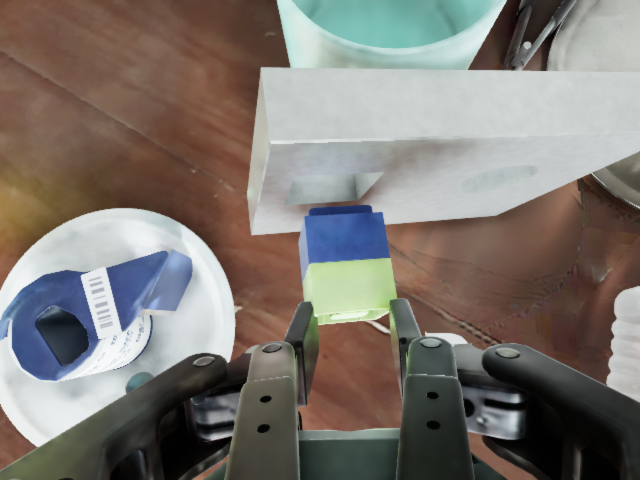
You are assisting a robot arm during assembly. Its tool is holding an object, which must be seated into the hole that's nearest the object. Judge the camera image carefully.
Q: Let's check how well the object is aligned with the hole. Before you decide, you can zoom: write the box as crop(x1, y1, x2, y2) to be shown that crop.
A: crop(220, 130, 440, 350)
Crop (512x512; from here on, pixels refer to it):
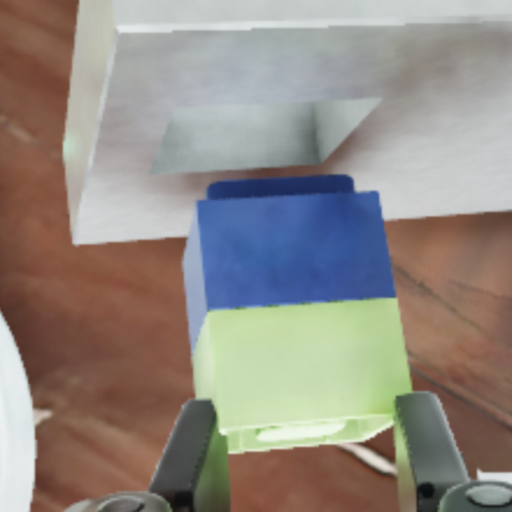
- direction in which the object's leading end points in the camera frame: [-0.11, -0.94, 0.31]
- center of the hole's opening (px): (256,139)
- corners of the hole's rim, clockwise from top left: (174,108), (383,97), (321,163), (147,175)
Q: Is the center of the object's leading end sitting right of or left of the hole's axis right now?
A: right
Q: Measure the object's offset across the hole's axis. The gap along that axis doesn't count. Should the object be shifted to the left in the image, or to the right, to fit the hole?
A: It should be shifted to the left.
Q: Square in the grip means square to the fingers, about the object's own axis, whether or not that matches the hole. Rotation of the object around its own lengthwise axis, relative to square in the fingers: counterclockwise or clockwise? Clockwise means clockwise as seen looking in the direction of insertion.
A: clockwise
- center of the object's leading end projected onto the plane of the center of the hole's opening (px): (264,161)
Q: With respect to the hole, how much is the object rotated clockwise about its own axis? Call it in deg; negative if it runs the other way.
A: -4
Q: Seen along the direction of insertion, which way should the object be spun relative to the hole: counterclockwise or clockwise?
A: It should be spun clockwise.
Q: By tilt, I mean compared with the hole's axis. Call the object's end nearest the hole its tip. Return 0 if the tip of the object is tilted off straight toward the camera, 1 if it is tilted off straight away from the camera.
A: 1
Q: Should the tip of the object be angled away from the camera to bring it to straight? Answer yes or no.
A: no
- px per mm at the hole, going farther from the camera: 1.8
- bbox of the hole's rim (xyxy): [147, 97, 383, 175]
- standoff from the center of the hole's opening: 8 mm
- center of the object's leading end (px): (271,205)
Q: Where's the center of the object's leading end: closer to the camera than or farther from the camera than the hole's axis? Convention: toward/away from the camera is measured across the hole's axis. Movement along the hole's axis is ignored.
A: farther
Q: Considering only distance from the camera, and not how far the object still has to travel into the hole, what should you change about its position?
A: Move it closer to the camera
